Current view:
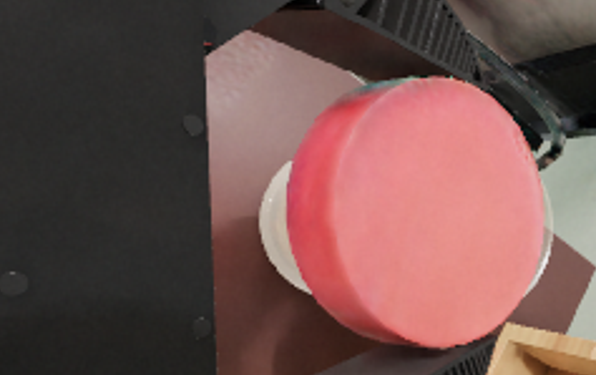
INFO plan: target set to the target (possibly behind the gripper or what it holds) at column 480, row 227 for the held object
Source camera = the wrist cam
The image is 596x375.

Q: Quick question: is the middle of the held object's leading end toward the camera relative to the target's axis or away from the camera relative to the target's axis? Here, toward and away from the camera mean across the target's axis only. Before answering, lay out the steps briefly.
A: Leading end at (419, 213), target at (480, 227)
Gap along the axis ≈ 20.5 mm
Pushed straight on, it lands at (385, 213)
Its miss has a component of 94.3 px toward the camera
Scale that way ≈ 2.94 px/mm
Offset = 94.3 / 2.94 = 32.1 mm
=> Toward
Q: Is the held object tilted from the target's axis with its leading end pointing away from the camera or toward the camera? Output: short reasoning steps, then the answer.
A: Leading end at (419, 213)
10 mm back along its center line: (446, 213)
If it were straight, that would be at (438, 213)
The difference has a component of 8.2 px away from the camera
At about 3.48 px/mm, that's 8.2 / 3.48 = 2.4 mm
Its back end leans asin(2.4 / 10) = 14° that way, so its leading end points toward the camera
=> Toward
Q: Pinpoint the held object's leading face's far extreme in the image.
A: (508, 217)
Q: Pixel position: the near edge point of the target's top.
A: (384, 225)
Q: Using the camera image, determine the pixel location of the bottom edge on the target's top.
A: (478, 319)
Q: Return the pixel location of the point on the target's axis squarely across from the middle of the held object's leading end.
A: (516, 228)
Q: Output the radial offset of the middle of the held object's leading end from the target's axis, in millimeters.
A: 32.3 mm
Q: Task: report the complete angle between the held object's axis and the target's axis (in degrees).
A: 14°
